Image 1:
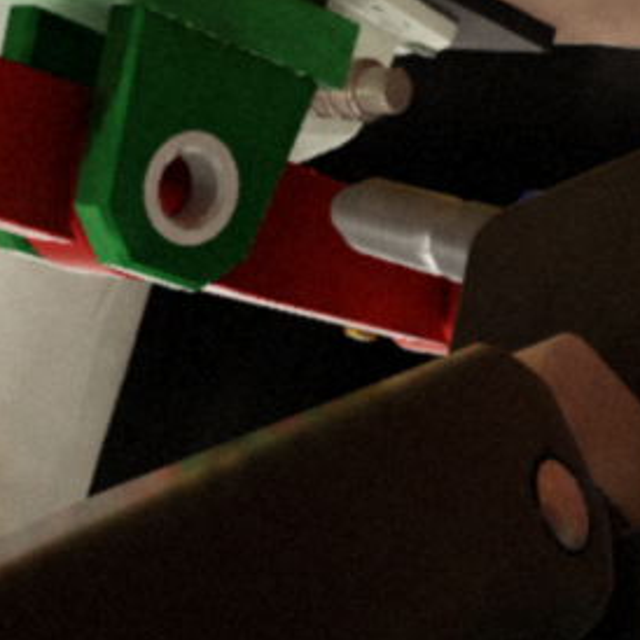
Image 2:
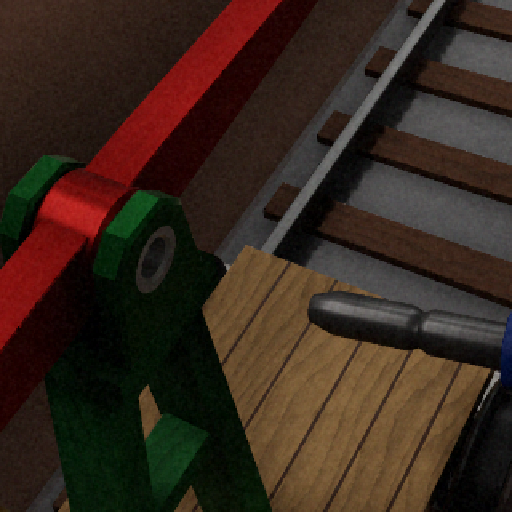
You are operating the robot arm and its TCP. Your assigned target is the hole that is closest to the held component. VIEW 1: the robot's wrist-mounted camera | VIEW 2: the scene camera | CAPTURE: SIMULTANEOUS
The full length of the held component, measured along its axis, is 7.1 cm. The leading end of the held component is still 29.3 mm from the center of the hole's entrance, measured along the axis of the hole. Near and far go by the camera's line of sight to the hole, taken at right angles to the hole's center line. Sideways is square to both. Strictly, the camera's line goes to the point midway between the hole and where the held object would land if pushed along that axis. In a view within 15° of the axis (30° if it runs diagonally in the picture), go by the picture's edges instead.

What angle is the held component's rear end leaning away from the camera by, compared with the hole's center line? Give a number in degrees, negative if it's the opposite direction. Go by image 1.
-8
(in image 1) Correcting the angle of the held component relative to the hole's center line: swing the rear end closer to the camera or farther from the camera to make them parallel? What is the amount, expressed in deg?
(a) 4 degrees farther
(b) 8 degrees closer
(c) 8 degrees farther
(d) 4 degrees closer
c
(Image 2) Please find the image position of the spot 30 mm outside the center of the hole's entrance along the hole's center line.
[311, 323]
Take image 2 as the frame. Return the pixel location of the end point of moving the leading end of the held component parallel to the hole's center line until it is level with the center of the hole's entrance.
[160, 246]
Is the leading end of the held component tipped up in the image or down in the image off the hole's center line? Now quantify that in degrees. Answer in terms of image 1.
Up, 5 degrees
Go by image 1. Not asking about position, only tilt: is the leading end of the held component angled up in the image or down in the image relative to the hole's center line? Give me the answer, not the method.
Up
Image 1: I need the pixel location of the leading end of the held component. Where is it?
[351, 209]
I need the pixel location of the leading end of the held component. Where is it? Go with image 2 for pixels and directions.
[312, 307]
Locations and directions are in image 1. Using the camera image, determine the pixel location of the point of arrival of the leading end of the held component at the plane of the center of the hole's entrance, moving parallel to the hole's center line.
[173, 192]
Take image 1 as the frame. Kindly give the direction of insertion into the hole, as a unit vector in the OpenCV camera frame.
[-0.71, 0.03, 0.71]
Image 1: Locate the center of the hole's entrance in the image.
[191, 188]
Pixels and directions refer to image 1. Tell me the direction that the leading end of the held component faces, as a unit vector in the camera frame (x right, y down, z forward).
[-0.59, -0.04, 0.81]
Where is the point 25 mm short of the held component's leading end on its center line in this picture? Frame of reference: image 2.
[467, 339]
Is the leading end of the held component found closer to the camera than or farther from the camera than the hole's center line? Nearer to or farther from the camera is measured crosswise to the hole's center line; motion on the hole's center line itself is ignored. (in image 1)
Closer
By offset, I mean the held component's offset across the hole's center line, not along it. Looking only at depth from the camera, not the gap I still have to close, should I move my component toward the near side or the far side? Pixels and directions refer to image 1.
Toward the far side.
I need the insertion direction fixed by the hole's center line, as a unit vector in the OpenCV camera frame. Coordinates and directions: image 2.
[-0.85, -0.24, 0.47]
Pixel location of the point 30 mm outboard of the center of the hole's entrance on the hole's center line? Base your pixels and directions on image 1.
[374, 204]
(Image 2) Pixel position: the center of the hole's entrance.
[155, 259]
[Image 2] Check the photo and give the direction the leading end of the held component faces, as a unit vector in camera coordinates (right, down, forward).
[-0.89, -0.08, 0.46]
